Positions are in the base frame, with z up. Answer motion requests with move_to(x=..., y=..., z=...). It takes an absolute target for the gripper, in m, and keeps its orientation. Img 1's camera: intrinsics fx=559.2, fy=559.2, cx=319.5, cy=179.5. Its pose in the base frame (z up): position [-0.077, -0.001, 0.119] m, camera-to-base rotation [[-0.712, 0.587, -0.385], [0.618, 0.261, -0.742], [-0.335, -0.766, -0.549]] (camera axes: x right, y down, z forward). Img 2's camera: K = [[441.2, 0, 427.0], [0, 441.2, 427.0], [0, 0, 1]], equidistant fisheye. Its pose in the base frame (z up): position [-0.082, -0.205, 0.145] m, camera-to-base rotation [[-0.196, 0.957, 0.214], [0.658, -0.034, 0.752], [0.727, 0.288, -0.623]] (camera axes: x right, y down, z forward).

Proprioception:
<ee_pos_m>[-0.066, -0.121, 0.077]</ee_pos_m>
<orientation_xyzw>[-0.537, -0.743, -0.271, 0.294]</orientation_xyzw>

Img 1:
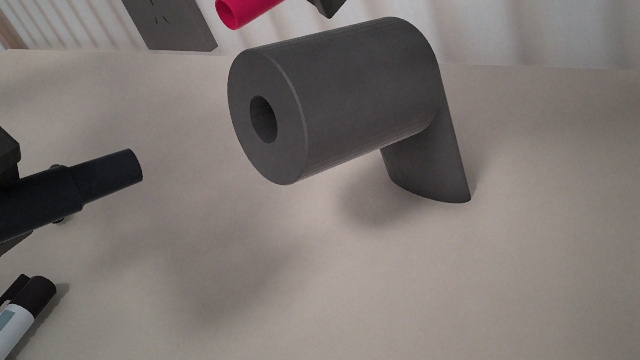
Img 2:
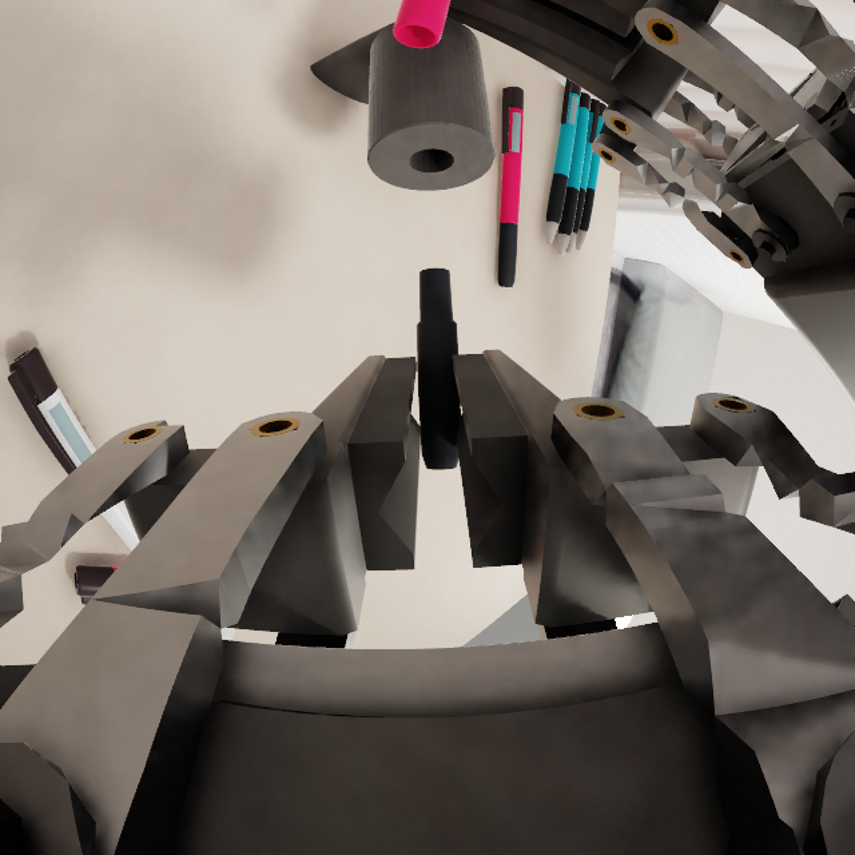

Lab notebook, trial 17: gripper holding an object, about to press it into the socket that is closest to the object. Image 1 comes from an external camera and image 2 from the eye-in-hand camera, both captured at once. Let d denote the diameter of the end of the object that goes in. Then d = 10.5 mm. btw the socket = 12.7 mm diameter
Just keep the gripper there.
move_to(x=-0.066, y=-0.121, z=0.077)
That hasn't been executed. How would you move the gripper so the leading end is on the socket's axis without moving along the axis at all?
move_to(x=-0.066, y=-0.121, z=0.078)
